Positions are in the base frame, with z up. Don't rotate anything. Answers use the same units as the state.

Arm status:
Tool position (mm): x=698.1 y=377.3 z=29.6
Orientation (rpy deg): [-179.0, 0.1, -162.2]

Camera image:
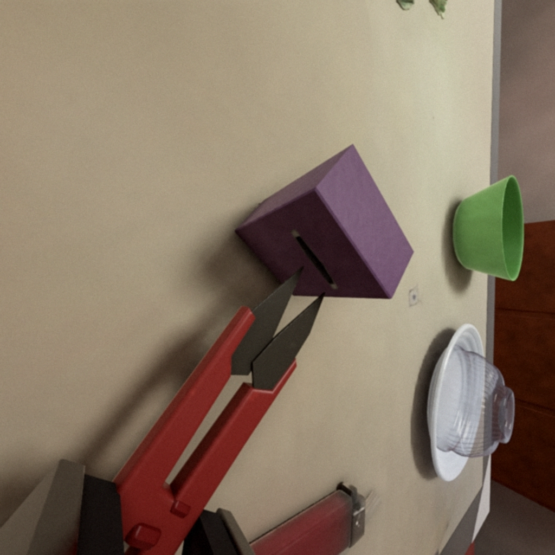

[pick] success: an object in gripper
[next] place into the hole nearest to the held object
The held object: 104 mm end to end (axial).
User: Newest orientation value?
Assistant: [-179.0, 0.1, -162.2]

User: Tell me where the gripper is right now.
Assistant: x=698.1 y=377.3 z=29.6
